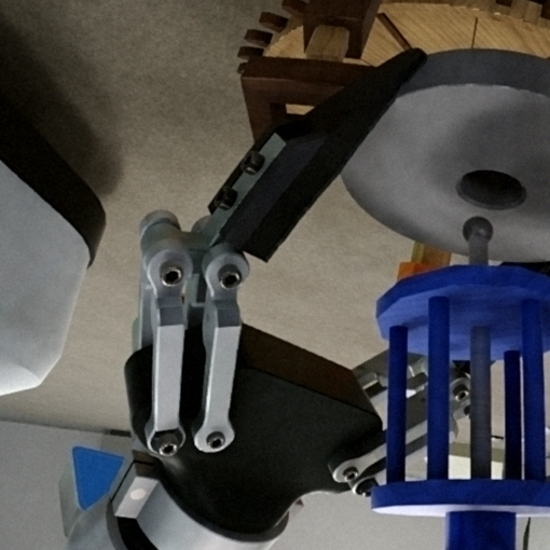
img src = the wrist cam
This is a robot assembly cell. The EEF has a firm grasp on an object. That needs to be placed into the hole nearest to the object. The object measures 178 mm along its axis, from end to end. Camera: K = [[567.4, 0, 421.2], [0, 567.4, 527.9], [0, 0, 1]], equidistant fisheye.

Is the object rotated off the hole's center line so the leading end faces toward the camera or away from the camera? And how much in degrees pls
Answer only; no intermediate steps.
0°

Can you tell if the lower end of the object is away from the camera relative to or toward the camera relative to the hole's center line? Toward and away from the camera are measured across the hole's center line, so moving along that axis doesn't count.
away

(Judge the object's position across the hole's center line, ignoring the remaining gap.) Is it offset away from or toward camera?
Away
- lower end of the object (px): (477, 218)
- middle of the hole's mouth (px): (491, 190)
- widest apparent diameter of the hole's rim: 67 px
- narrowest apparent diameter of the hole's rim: 36 px
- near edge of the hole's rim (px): (494, 171)
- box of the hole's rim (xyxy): [457, 171, 524, 208]
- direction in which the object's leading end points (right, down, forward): [0.01, -1.00, 0.02]
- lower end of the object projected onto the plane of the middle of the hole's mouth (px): (481, 194)
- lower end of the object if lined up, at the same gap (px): (487, 215)
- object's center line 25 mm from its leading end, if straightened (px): (464, 302)
